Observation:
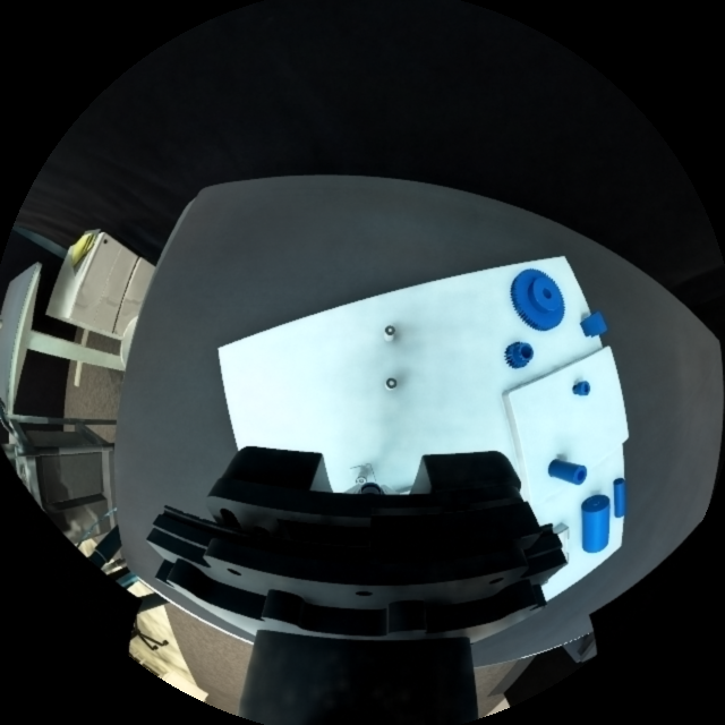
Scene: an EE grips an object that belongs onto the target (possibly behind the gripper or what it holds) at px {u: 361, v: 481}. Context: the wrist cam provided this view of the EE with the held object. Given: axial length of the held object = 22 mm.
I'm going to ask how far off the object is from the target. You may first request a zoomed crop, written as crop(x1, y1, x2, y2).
crop(330, 420, 450, 540)
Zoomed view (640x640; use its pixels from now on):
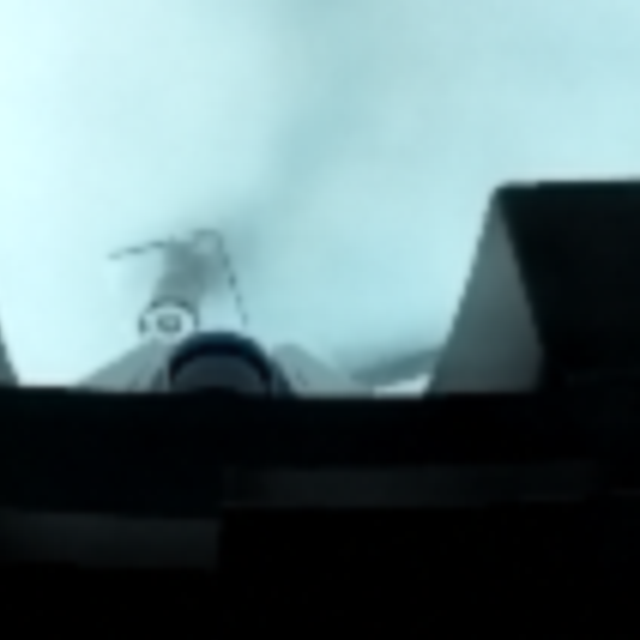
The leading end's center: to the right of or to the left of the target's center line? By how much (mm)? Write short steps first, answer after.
Leading end at [218, 379], target at [169, 328]
Gap along the axis ≈ 20.6 mm
Pushed straight on, it lands at [222, 332]
Its miss has a component of 53.3 px to the right
Scale that way ≈ 7.26 px/mm
Offset = 53.3 / 7.26 = 7.3 mm
Answer: 7.3 mm right
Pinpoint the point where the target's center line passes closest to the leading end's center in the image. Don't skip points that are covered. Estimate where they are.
[159, 374]
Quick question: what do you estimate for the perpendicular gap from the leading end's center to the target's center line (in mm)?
7.3
